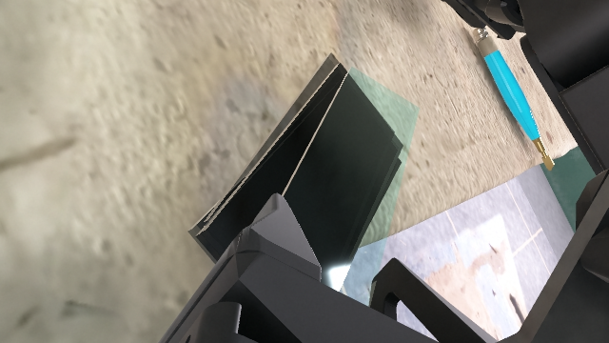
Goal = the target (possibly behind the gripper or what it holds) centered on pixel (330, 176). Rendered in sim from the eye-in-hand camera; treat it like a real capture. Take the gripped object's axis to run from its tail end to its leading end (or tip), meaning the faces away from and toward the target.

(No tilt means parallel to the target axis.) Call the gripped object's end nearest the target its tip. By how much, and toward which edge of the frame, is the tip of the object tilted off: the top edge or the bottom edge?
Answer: 14° toward the bottom edge

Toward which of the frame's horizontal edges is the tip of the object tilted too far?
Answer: Toward the bottom edge

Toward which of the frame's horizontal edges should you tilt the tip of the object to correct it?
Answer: Toward the top edge

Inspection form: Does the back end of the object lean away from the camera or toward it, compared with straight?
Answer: The back end leans 3° toward the camera.

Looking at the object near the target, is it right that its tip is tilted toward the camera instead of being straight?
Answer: No

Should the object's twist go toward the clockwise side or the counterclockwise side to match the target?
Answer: clockwise

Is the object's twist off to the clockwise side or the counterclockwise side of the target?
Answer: counterclockwise

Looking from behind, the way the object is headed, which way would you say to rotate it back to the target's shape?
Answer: Clockwise.

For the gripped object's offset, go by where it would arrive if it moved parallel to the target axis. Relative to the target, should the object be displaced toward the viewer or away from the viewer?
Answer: Toward the viewer

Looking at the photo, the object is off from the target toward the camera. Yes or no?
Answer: No
